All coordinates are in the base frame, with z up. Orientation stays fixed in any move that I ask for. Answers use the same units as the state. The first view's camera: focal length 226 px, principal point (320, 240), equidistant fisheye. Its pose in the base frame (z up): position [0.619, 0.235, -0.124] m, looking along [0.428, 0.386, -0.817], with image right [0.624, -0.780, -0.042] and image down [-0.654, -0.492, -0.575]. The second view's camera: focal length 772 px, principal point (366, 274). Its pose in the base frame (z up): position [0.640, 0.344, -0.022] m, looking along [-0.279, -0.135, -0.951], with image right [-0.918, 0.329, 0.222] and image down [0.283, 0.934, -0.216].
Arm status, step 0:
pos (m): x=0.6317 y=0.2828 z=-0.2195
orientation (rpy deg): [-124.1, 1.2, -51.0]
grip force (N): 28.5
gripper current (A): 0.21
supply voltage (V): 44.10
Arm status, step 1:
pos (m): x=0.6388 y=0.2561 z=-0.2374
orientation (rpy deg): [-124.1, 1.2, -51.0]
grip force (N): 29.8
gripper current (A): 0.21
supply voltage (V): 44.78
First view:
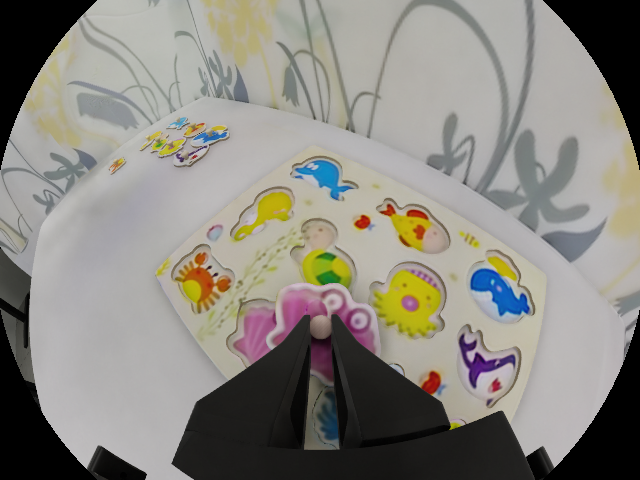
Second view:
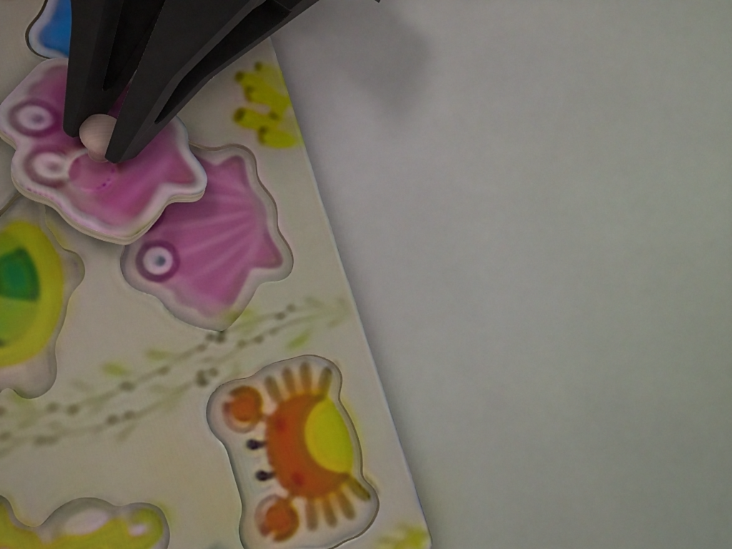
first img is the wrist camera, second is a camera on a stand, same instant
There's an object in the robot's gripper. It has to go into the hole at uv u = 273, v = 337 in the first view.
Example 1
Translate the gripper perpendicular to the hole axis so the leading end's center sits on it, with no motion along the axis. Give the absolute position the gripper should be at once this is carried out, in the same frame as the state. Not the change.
x=0.6174 y=0.2815 z=-0.2374
